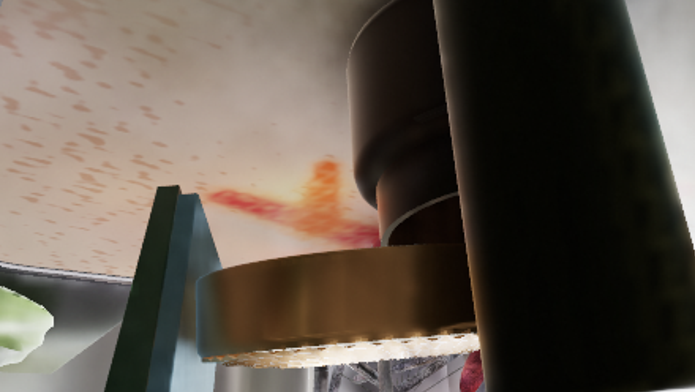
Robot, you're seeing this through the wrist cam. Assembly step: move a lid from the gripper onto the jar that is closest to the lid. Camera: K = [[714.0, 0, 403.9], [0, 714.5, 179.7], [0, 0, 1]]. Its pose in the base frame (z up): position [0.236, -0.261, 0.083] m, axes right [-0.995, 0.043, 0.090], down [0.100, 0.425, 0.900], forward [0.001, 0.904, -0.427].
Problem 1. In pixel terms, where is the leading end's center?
x=370, y=271
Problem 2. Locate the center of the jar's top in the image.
x=511, y=234
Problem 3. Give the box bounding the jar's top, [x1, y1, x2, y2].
[382, 176, 647, 276]
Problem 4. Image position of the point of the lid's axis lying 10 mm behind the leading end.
x=375, y=334
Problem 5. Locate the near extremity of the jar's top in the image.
x=519, y=178
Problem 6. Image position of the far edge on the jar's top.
x=506, y=274
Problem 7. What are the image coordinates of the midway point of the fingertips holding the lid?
x=366, y=221
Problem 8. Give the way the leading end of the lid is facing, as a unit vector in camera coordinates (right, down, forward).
[-0.08, -0.97, 0.23]
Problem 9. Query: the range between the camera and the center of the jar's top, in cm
12.8 cm
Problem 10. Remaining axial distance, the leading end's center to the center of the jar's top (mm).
7 mm
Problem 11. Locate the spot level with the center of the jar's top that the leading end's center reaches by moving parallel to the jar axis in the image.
x=367, y=232
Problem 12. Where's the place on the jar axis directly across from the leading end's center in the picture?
x=517, y=271
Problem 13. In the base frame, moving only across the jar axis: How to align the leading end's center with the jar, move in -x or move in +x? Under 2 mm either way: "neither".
-x
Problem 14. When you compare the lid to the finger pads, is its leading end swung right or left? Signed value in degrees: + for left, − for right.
0
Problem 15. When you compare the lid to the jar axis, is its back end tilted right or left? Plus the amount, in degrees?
Left, 1 degree
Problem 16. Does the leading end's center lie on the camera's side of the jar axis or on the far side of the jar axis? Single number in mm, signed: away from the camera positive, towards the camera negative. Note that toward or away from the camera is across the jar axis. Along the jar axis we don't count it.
-9
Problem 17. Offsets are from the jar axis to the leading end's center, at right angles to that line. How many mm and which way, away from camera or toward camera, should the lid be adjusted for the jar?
9 mm away from the camera.
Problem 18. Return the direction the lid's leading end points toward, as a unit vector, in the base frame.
[-0.01, -0.20, -0.98]
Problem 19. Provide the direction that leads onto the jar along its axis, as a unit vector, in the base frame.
[0.00, 0.00, -1.00]
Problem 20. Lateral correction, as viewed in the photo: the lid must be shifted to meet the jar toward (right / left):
Right
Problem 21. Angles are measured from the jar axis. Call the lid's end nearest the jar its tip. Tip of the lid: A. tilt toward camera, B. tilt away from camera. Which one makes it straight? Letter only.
B
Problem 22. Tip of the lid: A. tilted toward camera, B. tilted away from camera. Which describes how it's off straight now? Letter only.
A
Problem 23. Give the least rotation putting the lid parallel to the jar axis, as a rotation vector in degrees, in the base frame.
[12, -1, 0]
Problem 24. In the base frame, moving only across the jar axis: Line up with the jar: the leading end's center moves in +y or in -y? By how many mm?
+y, 8 mm
